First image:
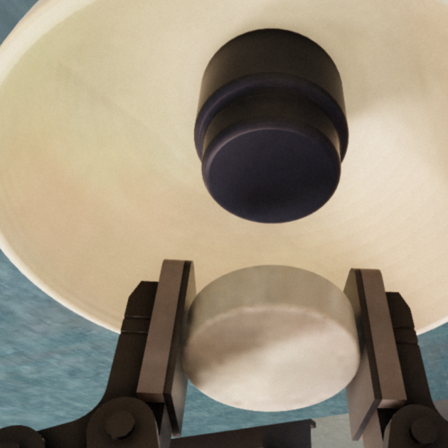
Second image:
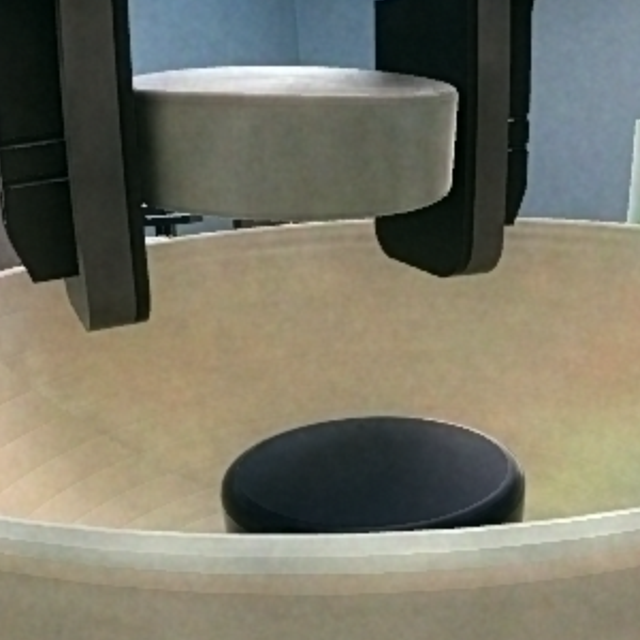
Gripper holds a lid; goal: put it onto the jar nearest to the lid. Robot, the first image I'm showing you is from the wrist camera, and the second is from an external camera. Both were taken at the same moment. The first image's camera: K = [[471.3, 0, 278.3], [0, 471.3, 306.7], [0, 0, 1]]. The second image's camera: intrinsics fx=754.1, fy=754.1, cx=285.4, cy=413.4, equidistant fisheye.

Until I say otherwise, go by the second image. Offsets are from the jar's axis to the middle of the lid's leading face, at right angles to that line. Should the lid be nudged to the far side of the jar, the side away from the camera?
No

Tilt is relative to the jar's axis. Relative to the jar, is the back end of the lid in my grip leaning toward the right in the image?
Yes

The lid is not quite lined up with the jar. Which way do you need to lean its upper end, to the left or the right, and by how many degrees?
To the left, 5°

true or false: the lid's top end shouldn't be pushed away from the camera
false

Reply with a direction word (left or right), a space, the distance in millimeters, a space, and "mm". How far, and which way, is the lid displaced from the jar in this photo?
left 8.1 mm
